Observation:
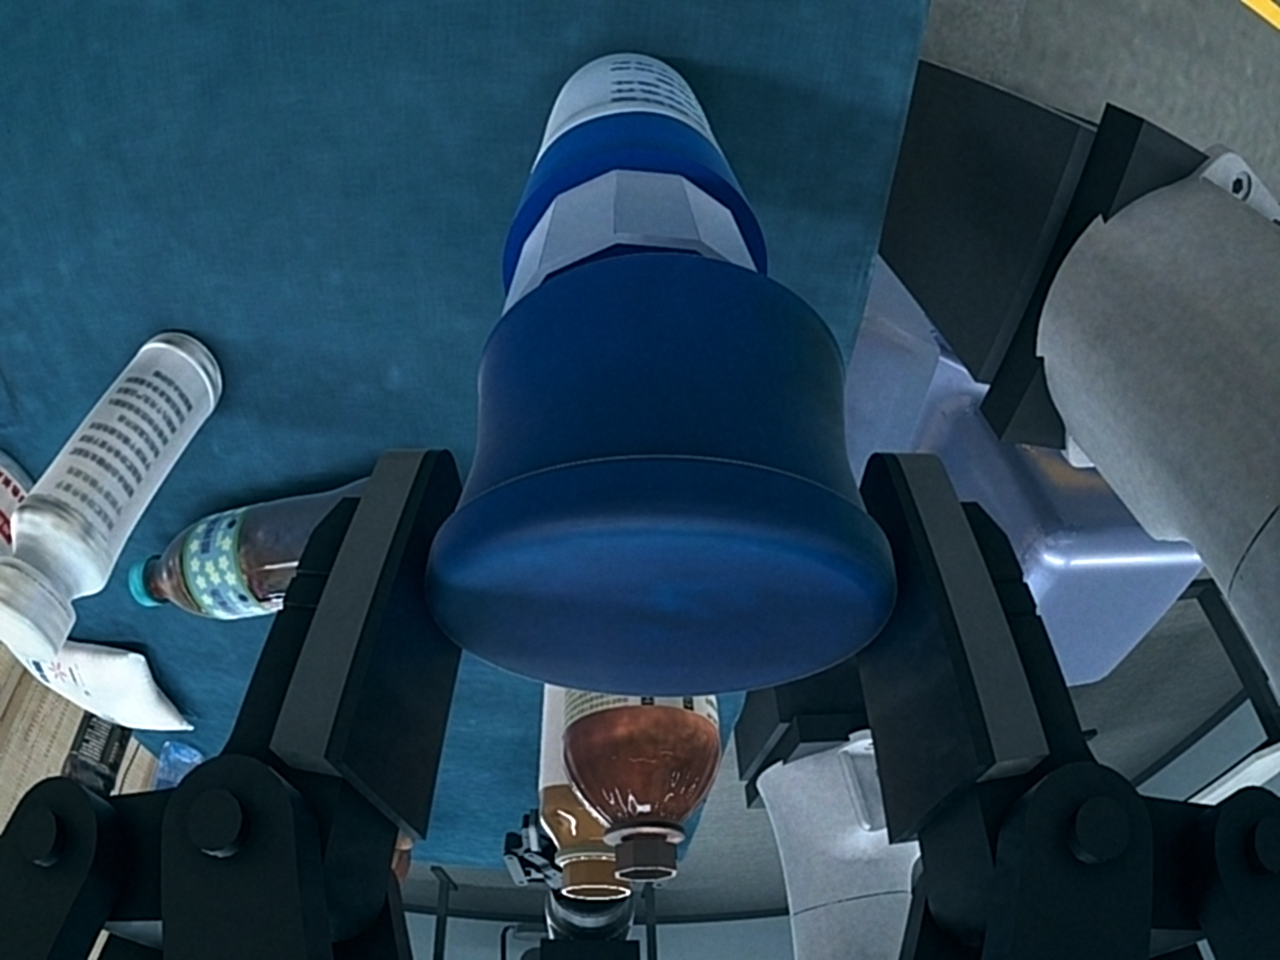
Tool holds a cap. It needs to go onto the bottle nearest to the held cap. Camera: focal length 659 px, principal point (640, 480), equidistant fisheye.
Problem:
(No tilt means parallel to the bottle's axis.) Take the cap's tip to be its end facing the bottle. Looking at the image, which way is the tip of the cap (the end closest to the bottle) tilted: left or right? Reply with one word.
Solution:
right
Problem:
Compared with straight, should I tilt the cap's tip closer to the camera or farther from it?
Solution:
Farther from the camera.
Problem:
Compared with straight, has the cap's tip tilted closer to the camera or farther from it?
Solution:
Closer to the camera.
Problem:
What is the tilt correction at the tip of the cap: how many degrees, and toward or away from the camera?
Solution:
13° away from the camera
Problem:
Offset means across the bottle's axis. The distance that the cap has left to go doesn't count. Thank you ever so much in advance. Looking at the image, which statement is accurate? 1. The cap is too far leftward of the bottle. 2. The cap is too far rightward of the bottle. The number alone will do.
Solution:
2
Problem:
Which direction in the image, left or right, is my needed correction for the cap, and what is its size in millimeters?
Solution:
Left, 2.4 mm
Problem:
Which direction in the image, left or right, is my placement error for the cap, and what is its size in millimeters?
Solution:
Right, 2.4 mm
